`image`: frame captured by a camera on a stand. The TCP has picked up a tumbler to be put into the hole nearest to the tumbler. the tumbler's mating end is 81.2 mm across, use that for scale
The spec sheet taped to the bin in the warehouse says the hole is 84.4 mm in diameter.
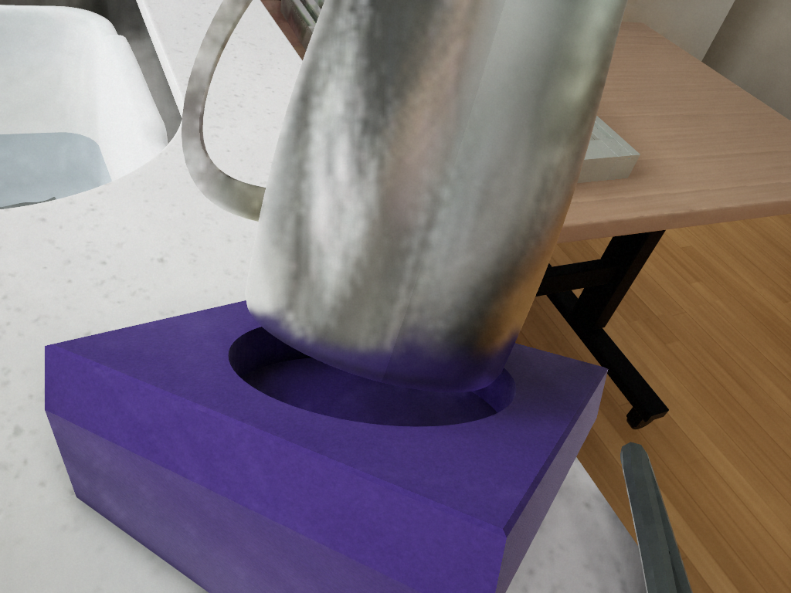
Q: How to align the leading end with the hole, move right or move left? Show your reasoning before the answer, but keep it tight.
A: Leading end at (372,334), hole at (374,361)
Gap along the axis ≈ 6.5 mm
Pushed straight in, it lands at (370,354)
Its miss has a component of 5.1 px left
Scale that way ≈ 3.3 px/mm
Offset = 5.1 / 3.3 = 1.5 mm
=> right
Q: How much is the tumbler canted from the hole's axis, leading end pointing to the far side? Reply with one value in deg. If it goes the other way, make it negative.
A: 0
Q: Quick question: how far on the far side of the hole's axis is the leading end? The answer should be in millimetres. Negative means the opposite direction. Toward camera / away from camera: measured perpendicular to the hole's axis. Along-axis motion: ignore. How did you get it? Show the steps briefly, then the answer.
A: Leading end at (372,334), hole at (374,361)
Gap along the axis ≈ 6.5 mm
Pushed straight in, it lands at (370,354)
Its miss has a component of 6.5 px to the far side
Scale that way ≈ 1.11 px/mm
Offset = 6.5 / 1.11 = 5.9 mm
=> 5.9
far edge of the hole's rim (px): (379,322)
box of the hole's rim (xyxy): [228, 318, 516, 426]
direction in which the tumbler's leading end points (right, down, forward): [-0.30, 0.93, 0.24]
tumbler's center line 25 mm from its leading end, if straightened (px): (383,254)
